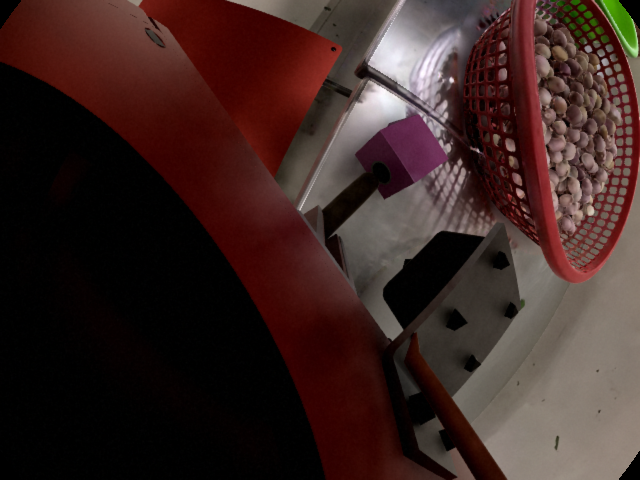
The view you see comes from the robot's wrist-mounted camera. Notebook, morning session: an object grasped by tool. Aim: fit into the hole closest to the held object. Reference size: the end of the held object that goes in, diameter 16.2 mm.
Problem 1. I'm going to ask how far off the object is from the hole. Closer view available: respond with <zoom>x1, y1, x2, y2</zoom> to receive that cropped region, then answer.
<zoom>300, 100, 420, 220</zoom>
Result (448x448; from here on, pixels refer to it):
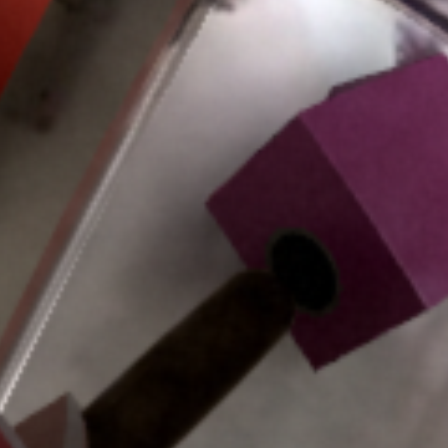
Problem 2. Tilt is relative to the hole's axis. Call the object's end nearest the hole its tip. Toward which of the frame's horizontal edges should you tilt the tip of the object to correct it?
Toward the bottom edge
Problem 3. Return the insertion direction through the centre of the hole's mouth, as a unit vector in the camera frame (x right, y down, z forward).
[0.76, -0.52, 0.39]
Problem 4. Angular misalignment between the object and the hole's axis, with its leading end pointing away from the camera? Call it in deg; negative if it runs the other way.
7
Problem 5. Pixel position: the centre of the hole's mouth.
[302, 272]
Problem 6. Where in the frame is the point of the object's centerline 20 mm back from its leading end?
[214, 347]
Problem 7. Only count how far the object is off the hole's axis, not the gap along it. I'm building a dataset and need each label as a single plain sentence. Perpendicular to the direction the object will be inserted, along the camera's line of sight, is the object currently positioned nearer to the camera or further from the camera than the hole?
It is positioned further from the camera.
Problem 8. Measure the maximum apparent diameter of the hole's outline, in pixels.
84
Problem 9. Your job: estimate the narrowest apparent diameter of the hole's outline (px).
55
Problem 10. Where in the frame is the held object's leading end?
[267, 297]
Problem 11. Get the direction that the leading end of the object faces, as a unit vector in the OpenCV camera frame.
[0.62, -0.62, 0.48]
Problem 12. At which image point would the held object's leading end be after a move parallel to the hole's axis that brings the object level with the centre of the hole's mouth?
[298, 278]
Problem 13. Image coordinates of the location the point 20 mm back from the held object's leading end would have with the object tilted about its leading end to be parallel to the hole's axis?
[198, 338]
